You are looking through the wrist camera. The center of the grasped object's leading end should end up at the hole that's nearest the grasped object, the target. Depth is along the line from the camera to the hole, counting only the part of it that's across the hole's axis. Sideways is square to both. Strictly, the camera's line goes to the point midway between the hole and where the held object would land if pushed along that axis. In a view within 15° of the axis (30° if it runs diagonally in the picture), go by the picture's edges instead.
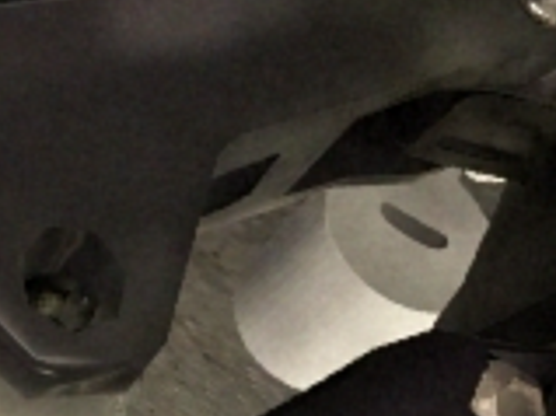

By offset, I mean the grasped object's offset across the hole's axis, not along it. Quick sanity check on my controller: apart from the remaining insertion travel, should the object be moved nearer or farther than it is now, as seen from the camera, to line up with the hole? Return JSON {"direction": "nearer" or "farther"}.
{"direction": "nearer"}
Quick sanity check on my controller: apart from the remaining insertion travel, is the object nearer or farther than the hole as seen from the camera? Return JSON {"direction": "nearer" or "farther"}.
{"direction": "farther"}
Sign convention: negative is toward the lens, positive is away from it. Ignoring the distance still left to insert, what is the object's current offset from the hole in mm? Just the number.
4
